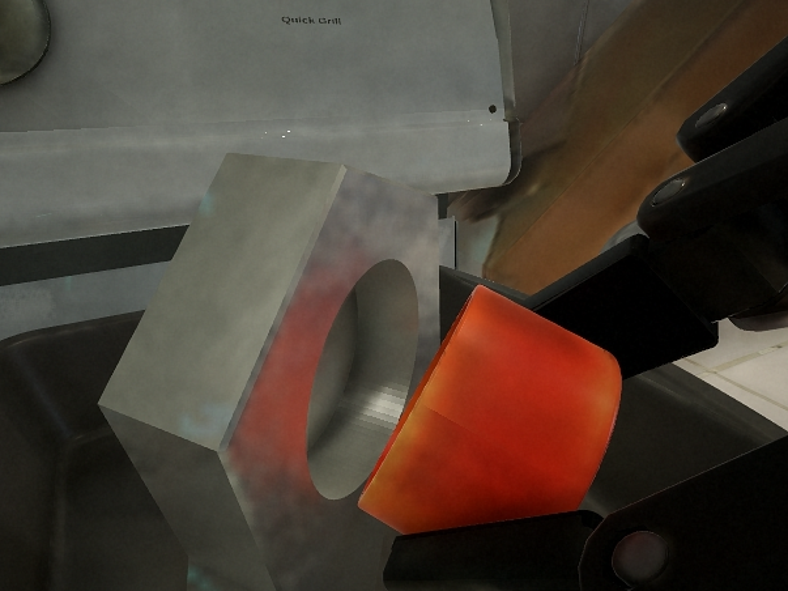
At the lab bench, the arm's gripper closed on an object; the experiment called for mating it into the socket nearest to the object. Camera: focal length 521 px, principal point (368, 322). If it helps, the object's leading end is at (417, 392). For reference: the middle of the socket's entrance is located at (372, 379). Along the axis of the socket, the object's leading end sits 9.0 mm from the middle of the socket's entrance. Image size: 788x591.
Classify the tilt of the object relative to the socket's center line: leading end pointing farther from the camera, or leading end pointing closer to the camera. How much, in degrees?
Closer, 18 degrees
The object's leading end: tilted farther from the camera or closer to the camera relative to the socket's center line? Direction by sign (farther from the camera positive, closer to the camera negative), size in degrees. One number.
-18
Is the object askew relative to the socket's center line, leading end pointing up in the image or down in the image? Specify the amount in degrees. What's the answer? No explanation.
Up, 14 degrees
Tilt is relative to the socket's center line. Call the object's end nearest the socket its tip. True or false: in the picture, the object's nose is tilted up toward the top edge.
True
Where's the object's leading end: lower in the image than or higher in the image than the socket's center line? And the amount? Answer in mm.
Lower, 0.1 mm
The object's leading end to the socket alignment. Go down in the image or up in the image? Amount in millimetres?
Up, 0.1 mm
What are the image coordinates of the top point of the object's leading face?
(476, 286)
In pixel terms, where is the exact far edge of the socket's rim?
(408, 389)
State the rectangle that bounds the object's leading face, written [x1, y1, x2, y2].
[356, 283, 478, 506]
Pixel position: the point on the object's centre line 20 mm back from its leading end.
(521, 451)
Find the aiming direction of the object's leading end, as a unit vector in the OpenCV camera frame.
[-0.87, -0.48, 0.12]
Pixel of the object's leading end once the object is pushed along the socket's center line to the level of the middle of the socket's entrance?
(371, 379)
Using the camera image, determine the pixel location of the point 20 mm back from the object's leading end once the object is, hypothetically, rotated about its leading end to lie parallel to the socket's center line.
(535, 425)
